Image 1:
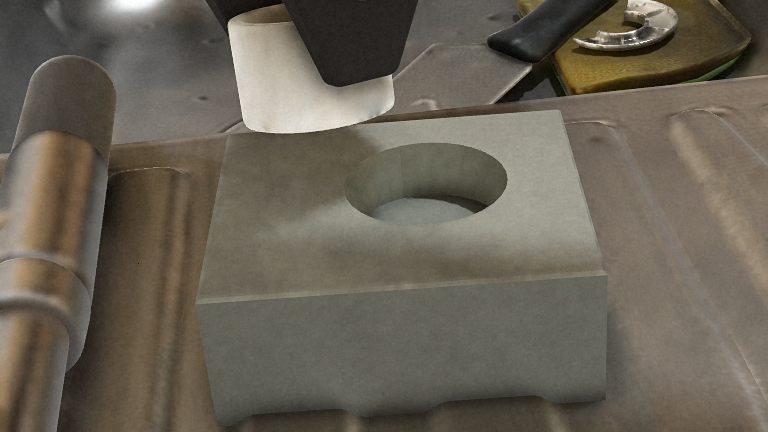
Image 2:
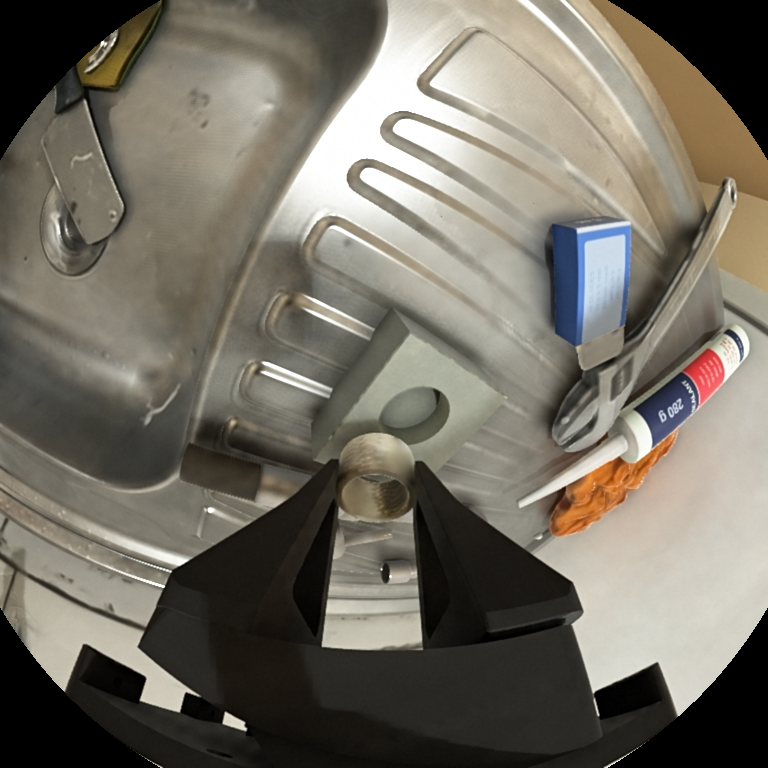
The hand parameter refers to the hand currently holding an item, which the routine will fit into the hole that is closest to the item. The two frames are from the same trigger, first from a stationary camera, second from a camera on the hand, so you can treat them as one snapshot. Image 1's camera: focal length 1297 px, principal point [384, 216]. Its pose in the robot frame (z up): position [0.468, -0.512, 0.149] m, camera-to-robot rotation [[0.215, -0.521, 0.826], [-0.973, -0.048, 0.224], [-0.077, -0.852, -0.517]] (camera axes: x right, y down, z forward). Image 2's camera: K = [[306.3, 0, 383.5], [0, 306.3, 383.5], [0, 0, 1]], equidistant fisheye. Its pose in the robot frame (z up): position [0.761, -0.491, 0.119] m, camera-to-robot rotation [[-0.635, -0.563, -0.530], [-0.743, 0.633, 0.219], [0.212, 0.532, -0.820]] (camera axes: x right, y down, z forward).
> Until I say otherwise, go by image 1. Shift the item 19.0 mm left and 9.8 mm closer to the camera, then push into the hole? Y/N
No. That move goes the wrong way. Swing the item's tail end 2 degrees right and 14 degrees closer to the camera, pivoting on its leading end. Move the item 19.0 mm right and 9.8 mm closer to the camera. Then guide it straight in.
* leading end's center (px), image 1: [319, 114]
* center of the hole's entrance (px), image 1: [425, 181]
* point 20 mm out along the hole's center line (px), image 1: [418, 87]
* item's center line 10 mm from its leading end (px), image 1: [312, 63]
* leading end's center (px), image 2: [377, 461]
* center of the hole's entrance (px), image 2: [415, 417]
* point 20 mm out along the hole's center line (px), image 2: [430, 450]
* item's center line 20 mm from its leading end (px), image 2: [375, 498]
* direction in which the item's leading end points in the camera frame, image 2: [0.01, -0.46, 0.89]
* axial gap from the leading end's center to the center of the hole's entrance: 11.4 mm
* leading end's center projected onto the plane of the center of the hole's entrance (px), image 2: [371, 442]
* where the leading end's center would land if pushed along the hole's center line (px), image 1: [325, 166]
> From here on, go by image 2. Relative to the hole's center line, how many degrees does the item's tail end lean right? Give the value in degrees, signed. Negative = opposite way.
-11
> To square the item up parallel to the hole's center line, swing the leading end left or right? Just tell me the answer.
left
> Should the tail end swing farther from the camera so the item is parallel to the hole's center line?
yes
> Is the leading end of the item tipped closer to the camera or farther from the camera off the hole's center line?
farther
